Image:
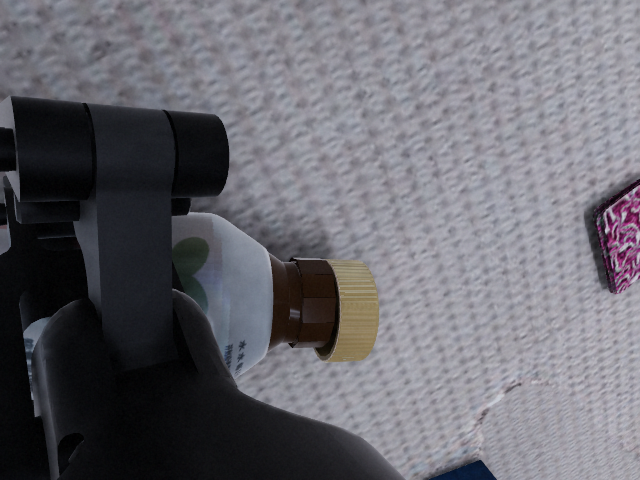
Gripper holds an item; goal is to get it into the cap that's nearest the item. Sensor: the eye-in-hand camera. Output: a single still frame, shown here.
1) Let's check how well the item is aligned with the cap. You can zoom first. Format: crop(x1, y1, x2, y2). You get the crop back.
crop(160, 210, 380, 430)
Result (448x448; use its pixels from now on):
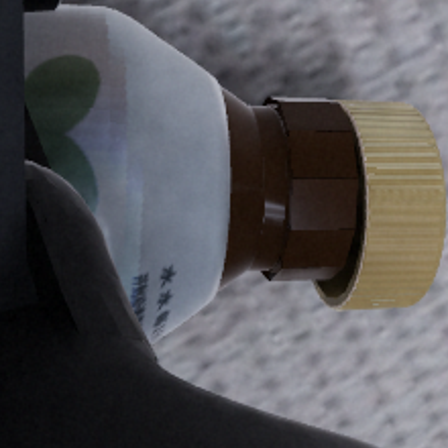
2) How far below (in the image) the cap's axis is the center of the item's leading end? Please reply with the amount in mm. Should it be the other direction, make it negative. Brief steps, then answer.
Leading end at (327, 187), cap at (330, 203)
Gap along the axis ≈ 1.1 mm
Pushed straight in, it lands at (333, 187)
Its miss has a component of 15.8 px toward the top of the picture
Scale that way ≈ 5.51 px/mm
Offset = 15.8 / 5.51 = 2.9 mm
Answer: -2.9
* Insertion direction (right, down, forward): [0.95, 0.05, 0.31]
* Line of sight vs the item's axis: 72 deg
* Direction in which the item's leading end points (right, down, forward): [0.95, 0.04, 0.30]
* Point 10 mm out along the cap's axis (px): (277, 203)
